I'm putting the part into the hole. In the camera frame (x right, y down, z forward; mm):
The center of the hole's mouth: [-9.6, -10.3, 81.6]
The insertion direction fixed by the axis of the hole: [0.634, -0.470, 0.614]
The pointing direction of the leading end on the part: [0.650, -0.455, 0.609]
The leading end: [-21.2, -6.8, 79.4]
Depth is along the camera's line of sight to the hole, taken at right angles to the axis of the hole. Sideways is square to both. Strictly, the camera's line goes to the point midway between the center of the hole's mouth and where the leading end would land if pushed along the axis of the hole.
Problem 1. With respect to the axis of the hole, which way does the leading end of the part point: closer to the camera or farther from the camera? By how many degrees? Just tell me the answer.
1° closer
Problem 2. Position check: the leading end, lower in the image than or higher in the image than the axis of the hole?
Higher
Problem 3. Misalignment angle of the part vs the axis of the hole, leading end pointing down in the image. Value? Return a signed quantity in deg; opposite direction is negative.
1
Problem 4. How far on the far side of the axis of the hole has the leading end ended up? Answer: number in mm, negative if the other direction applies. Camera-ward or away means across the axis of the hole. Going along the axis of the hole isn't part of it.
6.0
